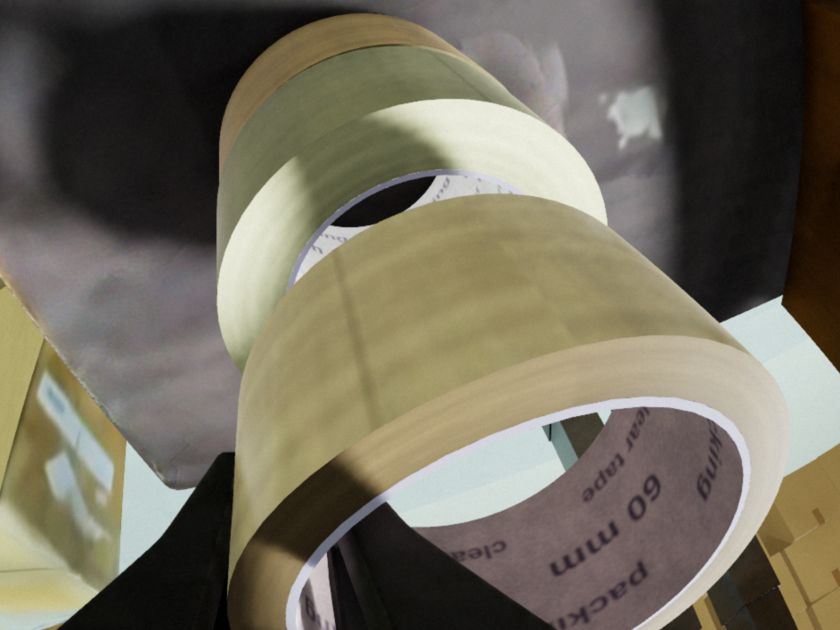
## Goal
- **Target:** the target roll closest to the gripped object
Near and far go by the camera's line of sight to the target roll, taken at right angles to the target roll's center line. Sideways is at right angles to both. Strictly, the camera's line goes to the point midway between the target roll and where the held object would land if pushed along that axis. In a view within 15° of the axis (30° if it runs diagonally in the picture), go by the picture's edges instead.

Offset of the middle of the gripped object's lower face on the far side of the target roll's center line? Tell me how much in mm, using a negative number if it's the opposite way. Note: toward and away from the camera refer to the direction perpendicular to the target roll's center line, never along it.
-5.4

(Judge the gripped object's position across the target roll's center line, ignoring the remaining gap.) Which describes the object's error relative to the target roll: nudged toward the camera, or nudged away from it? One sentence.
It's nudged toward the camera.

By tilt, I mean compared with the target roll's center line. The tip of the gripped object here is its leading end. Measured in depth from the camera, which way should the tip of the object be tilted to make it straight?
Toward the camera

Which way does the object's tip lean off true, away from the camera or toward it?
Away
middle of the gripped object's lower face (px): [467, 411]
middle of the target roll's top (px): [427, 299]
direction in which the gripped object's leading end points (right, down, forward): [-0.01, -0.48, 0.88]
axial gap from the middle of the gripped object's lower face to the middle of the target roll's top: 42.8 mm
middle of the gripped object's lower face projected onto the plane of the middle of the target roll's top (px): [415, 288]
